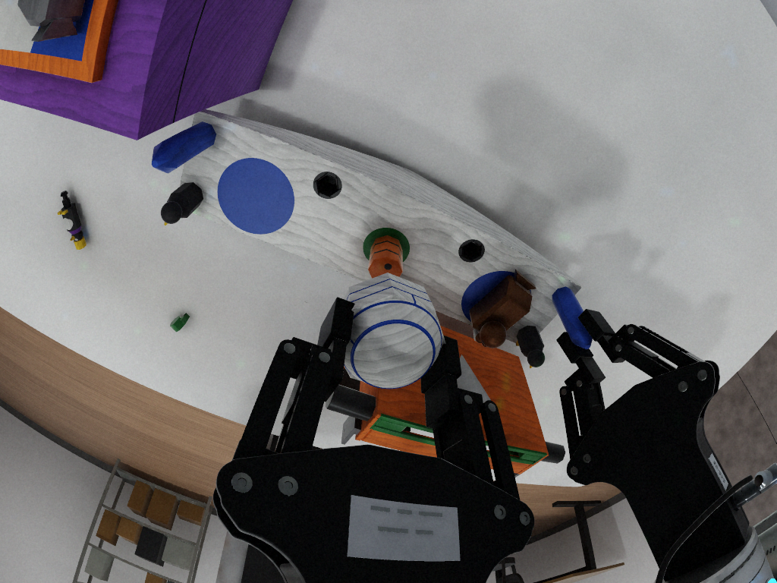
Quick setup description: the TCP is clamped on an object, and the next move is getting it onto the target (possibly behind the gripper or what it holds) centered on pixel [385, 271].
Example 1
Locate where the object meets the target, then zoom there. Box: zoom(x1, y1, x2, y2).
zoom(270, 220, 500, 450)
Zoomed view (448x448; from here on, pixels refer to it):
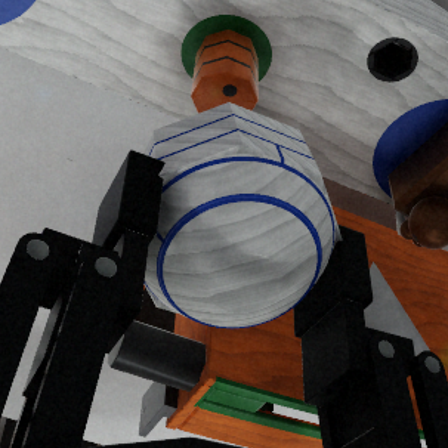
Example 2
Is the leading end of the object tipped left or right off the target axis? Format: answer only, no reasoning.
Left
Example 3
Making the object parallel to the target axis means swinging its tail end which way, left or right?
Left
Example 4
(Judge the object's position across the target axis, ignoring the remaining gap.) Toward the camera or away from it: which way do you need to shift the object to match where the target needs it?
Toward
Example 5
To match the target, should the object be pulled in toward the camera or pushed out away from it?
Pulled in
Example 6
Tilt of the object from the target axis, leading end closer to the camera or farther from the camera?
Farther
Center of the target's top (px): [223, 99]
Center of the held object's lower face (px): [223, 193]
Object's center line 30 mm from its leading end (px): [244, 281]
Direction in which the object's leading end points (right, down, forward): [-0.12, -0.44, 0.89]
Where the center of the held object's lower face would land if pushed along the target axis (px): [228, 109]
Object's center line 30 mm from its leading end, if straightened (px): [217, 306]
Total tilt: 15°
